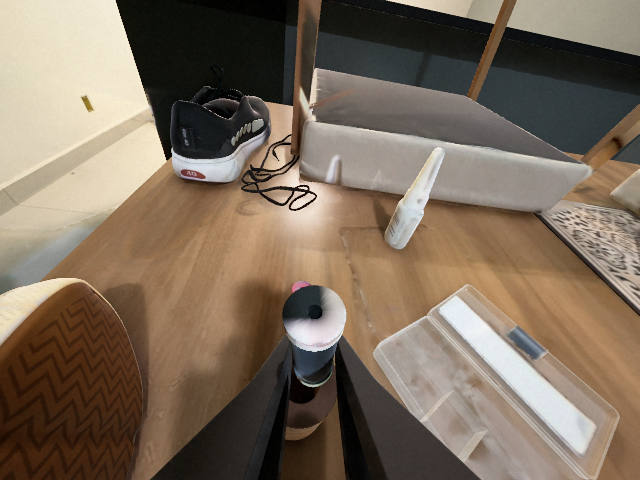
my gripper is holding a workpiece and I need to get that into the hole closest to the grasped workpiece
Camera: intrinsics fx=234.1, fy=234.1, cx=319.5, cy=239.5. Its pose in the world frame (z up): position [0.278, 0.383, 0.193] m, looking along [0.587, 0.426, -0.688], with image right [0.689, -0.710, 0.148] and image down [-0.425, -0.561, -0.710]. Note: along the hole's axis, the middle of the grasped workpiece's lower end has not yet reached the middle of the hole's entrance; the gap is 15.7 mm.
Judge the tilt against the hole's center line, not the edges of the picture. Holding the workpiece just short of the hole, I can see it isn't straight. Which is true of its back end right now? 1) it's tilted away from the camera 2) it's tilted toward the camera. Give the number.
2
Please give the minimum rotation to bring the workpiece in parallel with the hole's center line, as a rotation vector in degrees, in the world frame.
[2, 8, 0]
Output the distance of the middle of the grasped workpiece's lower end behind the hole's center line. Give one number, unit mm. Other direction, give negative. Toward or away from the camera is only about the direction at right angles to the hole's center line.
+4
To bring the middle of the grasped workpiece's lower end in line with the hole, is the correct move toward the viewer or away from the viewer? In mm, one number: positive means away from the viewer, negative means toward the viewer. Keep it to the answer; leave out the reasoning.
-4
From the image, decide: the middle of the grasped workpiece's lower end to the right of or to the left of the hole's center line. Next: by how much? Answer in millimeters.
3 mm right
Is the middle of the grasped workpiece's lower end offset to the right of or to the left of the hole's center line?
Right
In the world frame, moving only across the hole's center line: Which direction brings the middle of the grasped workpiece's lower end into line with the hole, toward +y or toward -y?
+y
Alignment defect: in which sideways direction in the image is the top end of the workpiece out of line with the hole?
Left
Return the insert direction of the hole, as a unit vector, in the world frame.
[0.00, 0.00, -1.00]
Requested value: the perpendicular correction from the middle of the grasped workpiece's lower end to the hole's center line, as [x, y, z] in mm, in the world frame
[-5.5, 1.1, 0.0]
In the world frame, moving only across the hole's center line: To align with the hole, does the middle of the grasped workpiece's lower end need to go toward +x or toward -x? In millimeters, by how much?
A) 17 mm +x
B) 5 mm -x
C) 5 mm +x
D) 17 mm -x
B
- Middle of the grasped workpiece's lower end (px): (313, 364)
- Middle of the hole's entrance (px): (301, 380)
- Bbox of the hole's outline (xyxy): [281, 359, 320, 403]
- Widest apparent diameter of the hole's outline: 44 px
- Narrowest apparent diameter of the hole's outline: 39 px
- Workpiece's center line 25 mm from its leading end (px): (313, 349)
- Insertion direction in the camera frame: [-0.15, 0.71, 0.69]
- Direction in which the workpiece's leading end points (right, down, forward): [-0.03, 0.67, 0.74]
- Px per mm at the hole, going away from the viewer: 2.0
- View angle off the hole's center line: 16 degrees
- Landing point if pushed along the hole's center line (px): (309, 374)
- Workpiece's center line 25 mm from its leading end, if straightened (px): (320, 345)
